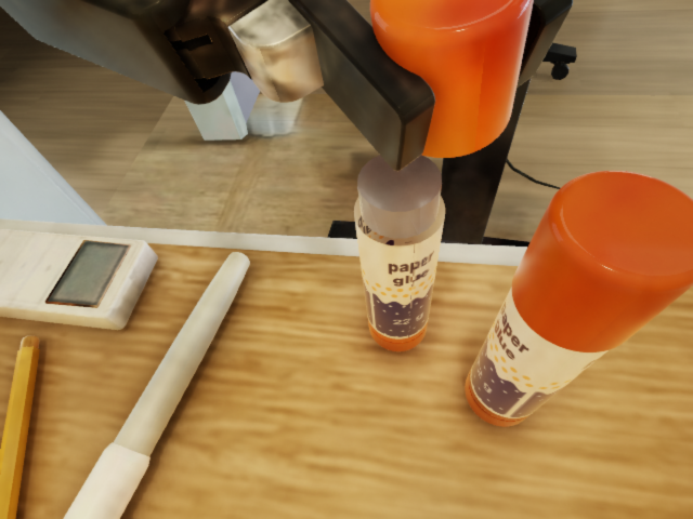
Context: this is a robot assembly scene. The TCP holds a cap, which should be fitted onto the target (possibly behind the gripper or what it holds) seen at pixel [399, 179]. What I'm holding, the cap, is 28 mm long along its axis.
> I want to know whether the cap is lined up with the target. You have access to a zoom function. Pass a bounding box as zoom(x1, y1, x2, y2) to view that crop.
zoom(313, 0, 693, 380)
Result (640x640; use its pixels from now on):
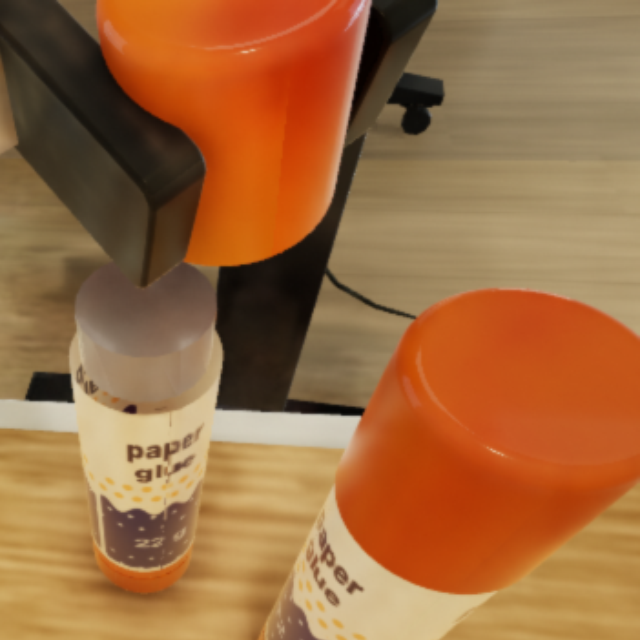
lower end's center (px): [226, 186]
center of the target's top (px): [145, 302]
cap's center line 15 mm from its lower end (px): [227, 86]
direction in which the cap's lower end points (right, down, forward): [0.22, 0.41, 0.89]
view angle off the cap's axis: 44 degrees
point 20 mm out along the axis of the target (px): [146, 188]
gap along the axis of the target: 17.2 mm
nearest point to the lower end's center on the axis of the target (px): [146, 207]
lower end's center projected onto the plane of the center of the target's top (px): [214, 283]
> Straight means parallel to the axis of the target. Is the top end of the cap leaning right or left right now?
Left
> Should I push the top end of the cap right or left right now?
Right
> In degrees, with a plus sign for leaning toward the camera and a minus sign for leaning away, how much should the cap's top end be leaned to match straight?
-10°
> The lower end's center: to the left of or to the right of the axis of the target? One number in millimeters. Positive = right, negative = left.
10.1
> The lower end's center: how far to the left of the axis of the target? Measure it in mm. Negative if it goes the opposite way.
-10.1
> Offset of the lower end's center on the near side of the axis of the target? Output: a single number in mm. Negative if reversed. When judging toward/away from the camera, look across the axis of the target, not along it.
-4.5
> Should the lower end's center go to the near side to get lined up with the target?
yes
